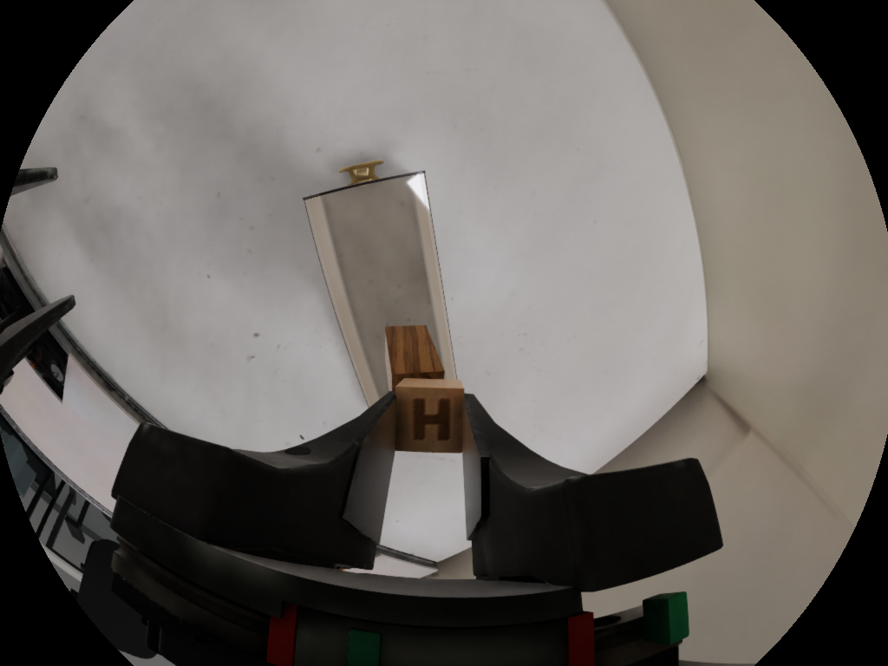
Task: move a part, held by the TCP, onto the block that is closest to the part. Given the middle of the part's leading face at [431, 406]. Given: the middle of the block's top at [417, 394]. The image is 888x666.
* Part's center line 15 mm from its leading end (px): [430, 413]
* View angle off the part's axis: 12°

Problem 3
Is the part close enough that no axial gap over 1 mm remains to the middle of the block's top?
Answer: No
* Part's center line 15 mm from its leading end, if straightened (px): [437, 426]
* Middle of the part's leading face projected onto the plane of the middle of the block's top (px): [426, 389]

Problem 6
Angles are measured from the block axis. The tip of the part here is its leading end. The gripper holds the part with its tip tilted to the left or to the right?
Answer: The tip is tilted to the right.

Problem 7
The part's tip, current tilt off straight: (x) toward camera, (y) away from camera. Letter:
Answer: y

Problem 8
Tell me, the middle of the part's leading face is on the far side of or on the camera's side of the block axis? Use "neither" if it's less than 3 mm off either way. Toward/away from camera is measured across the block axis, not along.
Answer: neither

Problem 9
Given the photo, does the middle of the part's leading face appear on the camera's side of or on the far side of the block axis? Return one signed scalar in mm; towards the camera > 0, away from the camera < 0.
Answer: 1.5

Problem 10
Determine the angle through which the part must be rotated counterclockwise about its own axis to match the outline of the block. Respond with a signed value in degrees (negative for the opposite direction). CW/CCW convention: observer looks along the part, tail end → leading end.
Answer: 0
